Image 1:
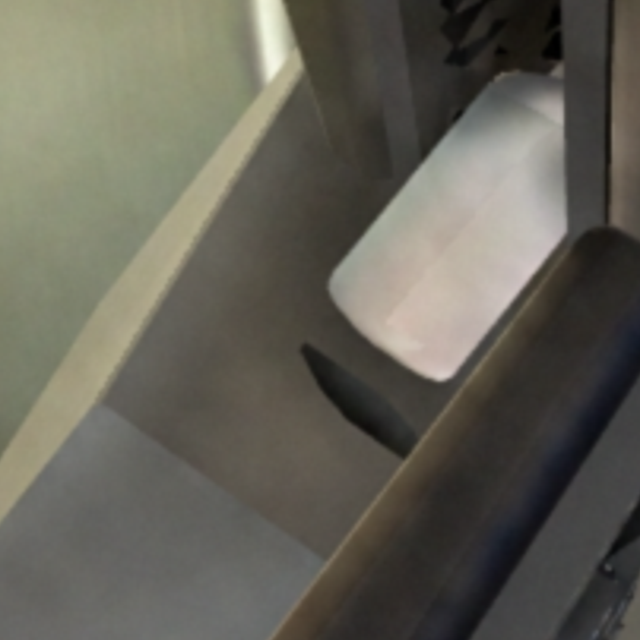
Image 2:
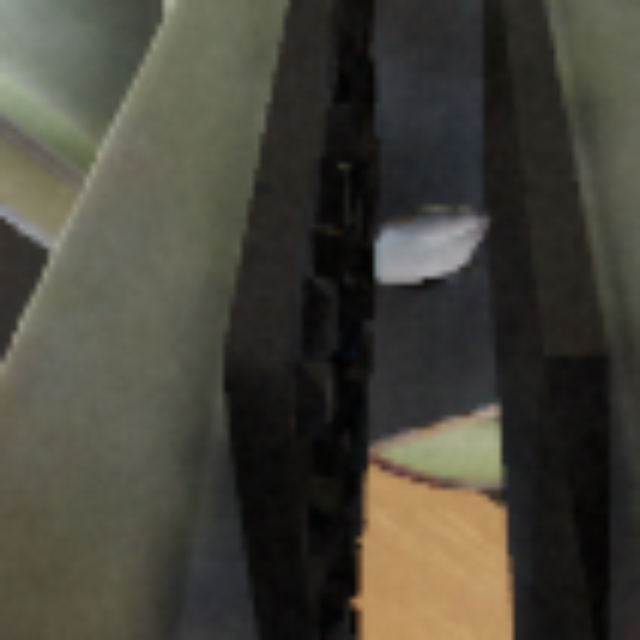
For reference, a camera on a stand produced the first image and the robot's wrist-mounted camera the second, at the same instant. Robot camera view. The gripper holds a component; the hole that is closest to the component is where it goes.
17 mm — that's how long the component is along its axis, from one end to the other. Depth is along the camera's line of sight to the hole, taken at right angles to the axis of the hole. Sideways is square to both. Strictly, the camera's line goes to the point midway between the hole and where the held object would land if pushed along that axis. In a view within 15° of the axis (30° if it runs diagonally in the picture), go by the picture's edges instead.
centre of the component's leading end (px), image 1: (377, 342)
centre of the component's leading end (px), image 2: (409, 270)
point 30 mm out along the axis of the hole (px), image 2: (499, 163)
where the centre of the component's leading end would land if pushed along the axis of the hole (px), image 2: (402, 279)
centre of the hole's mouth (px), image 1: (366, 409)

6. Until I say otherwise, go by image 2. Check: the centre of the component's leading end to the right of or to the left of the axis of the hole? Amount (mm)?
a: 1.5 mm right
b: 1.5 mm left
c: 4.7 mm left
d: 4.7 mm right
b

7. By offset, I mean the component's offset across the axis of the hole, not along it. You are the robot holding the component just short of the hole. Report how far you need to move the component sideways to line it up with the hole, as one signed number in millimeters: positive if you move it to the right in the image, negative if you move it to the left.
+1.5 mm
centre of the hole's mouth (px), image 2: (423, 267)
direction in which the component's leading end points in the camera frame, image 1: [-0.41, 0.60, 0.69]

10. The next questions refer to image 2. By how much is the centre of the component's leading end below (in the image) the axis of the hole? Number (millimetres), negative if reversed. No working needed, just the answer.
1.0

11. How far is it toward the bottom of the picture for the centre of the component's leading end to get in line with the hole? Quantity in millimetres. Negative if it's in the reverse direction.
-1.0
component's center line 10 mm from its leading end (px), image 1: (499, 194)
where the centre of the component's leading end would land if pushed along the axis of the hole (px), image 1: (333, 393)

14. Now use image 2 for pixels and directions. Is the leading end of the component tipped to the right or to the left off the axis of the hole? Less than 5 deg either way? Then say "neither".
neither
